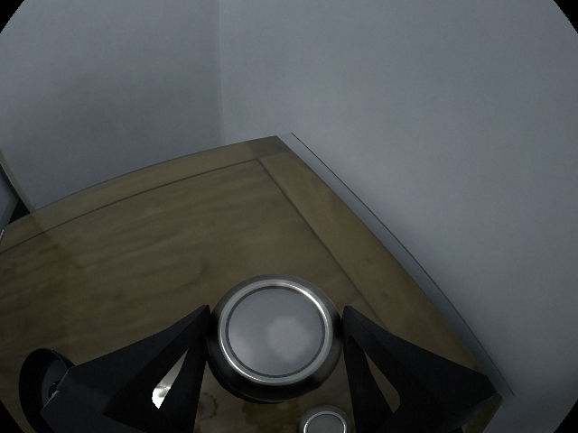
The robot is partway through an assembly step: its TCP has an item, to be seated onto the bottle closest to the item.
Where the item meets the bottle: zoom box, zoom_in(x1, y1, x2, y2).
zoom_in(170, 203, 400, 433)
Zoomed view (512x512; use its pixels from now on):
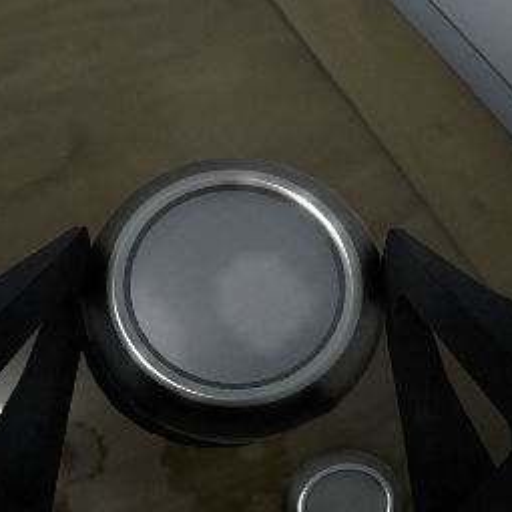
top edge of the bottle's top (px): (219,191)

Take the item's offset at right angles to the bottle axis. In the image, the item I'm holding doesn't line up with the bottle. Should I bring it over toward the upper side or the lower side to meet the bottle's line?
lower

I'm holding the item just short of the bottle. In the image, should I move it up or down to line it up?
down
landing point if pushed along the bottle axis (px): (234,298)
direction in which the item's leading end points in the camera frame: [-0.05, 0.69, 0.72]

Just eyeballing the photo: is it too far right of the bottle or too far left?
It's too far right.

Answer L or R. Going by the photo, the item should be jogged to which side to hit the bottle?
L
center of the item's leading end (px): (234,297)

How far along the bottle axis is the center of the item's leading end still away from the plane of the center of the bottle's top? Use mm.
Hard to tell when looking along the axis: about 0 to 4 mm. A look from the side would help.
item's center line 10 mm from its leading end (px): (234,284)
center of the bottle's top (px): (213,313)
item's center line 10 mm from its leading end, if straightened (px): (235,284)
